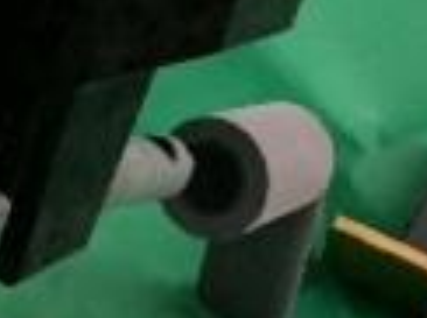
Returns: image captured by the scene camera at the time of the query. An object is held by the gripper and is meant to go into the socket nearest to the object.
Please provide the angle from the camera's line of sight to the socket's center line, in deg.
21
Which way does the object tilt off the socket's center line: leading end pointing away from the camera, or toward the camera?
Away
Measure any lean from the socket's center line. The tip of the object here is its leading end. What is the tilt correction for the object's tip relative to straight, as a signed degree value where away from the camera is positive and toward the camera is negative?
-2°
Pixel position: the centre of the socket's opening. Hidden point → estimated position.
(209, 178)
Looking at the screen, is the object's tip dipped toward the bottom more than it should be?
Yes
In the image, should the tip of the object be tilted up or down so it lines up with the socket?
up
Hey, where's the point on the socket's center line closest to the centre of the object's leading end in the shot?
(170, 190)
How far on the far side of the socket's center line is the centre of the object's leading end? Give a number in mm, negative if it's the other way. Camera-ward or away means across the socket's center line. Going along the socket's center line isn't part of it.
-2.8
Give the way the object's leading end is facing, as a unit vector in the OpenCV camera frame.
[0.42, 0.11, 0.90]
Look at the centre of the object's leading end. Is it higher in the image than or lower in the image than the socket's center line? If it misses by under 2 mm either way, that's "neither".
Higher
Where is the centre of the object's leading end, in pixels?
(182, 163)
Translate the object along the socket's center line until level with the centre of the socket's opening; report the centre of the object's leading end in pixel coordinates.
(221, 152)
